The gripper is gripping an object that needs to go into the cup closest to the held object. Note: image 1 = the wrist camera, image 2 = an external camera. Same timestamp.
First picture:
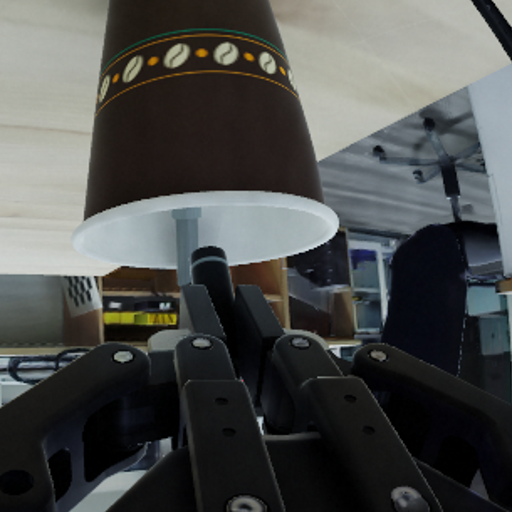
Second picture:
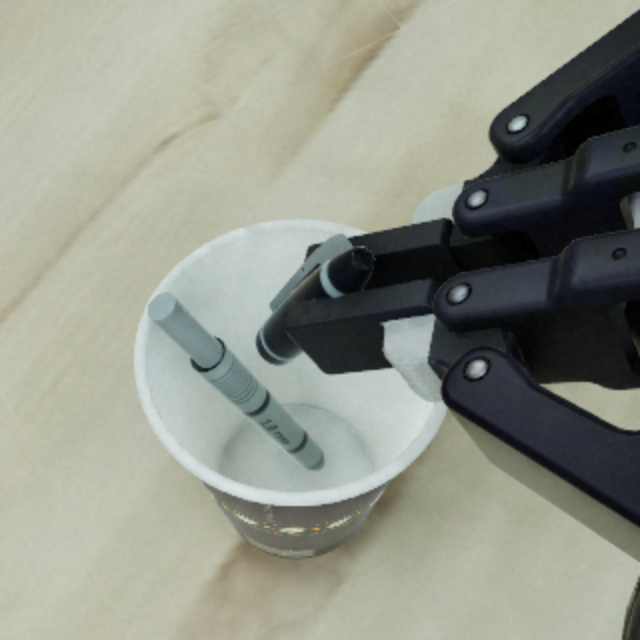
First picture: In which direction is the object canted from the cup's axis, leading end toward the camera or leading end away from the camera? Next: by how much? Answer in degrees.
away, 24°

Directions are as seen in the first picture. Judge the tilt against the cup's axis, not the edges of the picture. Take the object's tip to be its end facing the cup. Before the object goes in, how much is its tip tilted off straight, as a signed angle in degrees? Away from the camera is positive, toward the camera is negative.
+24°

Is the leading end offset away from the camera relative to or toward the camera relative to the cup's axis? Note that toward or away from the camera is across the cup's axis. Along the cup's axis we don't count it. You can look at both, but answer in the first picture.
away

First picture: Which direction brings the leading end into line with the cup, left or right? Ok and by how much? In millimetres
left, 0.2 mm
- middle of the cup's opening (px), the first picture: (206,242)
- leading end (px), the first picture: (207,256)
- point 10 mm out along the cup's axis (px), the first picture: (208,272)
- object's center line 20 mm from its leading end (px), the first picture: (215,307)
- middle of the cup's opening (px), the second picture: (293,351)
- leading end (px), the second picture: (276,344)
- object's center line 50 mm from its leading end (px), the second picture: (362,259)
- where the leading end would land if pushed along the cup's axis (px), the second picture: (277,351)
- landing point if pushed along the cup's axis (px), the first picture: (206,245)
